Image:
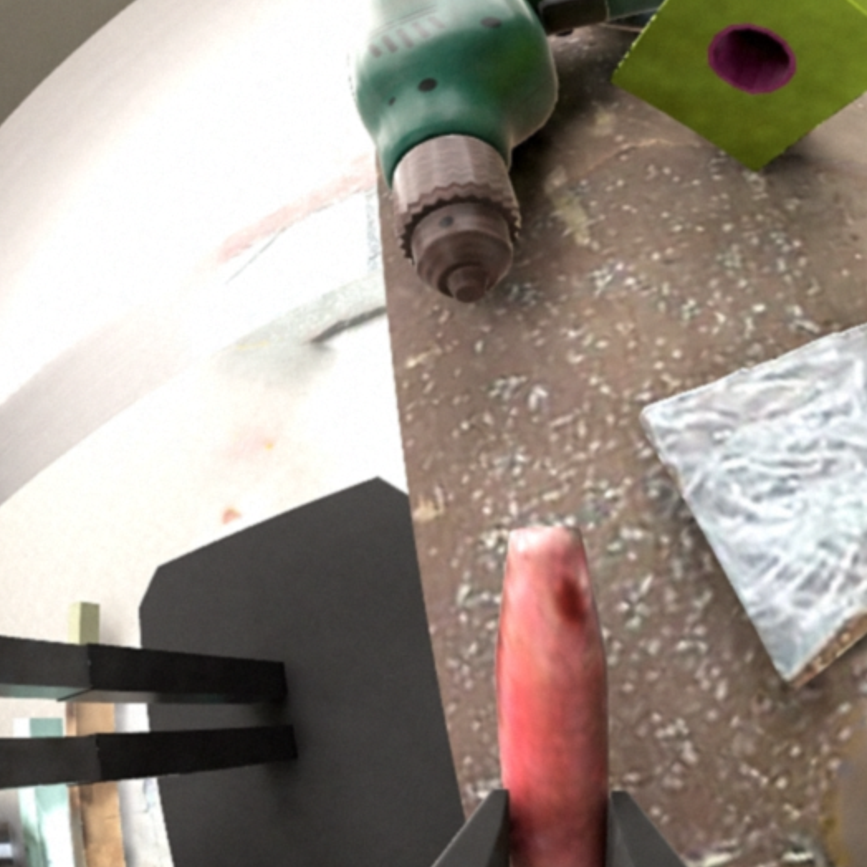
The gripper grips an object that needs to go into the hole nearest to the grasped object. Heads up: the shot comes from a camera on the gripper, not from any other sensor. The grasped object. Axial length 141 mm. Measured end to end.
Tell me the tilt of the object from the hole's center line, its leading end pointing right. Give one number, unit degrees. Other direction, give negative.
-24
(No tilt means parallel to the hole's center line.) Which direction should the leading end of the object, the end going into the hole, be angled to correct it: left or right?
right
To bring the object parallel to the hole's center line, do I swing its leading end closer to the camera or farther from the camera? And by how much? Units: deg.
farther, 2 deg
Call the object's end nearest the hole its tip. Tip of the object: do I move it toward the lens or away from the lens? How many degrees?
Away from the lens, 2°
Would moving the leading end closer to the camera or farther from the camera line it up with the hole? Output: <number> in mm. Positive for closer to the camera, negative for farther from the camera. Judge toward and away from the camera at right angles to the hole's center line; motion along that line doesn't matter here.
0
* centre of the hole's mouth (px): (751, 59)
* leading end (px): (544, 531)
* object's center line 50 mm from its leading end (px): (552, 805)
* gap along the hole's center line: 145 mm
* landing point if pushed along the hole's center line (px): (749, 59)
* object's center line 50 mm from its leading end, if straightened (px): (441, 789)
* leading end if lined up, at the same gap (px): (546, 531)
